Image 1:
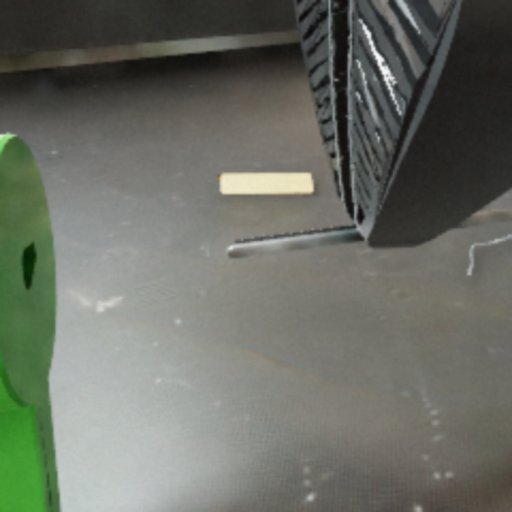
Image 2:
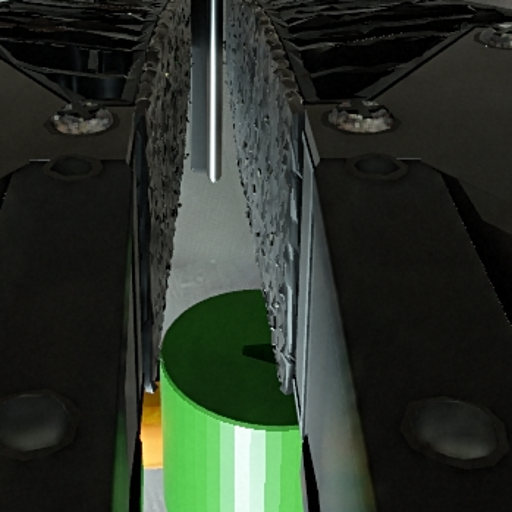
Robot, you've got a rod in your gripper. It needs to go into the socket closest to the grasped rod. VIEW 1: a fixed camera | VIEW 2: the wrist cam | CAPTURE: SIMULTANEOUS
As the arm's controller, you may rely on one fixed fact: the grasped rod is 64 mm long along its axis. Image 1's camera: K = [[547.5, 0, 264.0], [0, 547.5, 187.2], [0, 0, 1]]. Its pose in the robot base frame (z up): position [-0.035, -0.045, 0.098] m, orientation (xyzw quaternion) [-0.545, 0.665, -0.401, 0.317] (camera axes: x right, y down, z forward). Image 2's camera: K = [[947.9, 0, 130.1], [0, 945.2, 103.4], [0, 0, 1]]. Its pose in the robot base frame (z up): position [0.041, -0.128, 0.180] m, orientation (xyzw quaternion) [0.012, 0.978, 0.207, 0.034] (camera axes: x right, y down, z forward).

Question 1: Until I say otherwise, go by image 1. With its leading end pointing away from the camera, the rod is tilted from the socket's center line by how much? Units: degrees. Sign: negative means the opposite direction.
1
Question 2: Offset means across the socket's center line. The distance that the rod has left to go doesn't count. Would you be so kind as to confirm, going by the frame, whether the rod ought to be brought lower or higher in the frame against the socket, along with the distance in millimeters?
Higher, 0.7 mm
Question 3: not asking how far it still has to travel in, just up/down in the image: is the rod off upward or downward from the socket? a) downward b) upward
a
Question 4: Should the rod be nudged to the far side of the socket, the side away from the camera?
No
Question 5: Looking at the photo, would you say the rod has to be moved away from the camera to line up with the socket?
No
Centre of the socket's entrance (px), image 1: [30, 266]
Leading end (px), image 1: [227, 249]
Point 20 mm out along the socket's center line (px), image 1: [179, 250]
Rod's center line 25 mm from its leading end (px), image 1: [369, 231]
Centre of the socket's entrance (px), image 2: [267, 350]
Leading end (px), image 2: [206, 178]
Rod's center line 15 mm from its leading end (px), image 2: [206, 94]
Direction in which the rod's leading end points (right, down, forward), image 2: [0.03, 0.90, 0.44]
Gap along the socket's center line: 28.1 mm
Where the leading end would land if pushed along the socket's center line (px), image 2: [207, 321]
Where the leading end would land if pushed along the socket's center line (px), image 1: [49, 268]
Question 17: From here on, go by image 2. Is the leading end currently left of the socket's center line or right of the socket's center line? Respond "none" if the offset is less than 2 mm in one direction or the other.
Left
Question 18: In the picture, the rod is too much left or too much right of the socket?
Too much left
